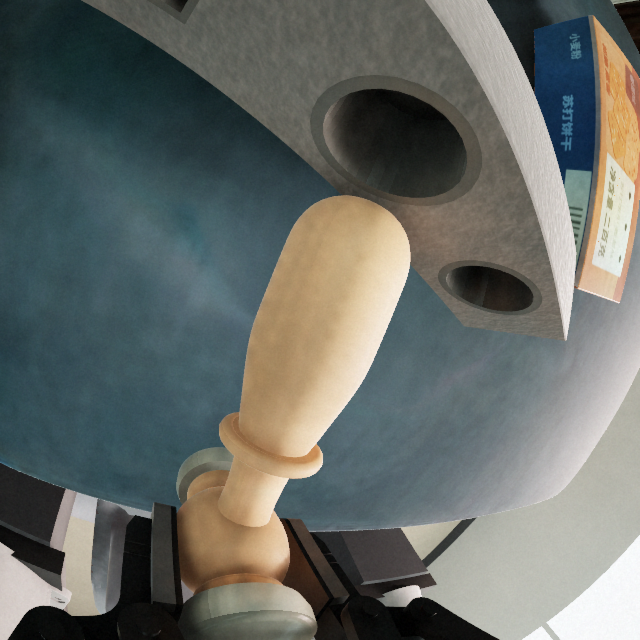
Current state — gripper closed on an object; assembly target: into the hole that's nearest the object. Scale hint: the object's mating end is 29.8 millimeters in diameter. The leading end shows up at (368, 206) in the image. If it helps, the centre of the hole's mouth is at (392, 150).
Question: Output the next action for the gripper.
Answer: Swing the object's rear end 12.4° toward the camera, pivoting on its leading end. Shift the object 18.7 mm toward the camera. Then slide it straight in.
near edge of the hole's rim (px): (415, 96)
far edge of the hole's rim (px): (376, 188)
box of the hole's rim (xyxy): [323, 89, 466, 197]
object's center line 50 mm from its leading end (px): (291, 393)
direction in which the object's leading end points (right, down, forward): [0.38, -0.92, -0.03]
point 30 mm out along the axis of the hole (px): (339, 275)
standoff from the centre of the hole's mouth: 3.4 mm
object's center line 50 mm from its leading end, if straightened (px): (285, 400)
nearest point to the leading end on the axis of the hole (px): (387, 161)
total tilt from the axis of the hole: 12.4°
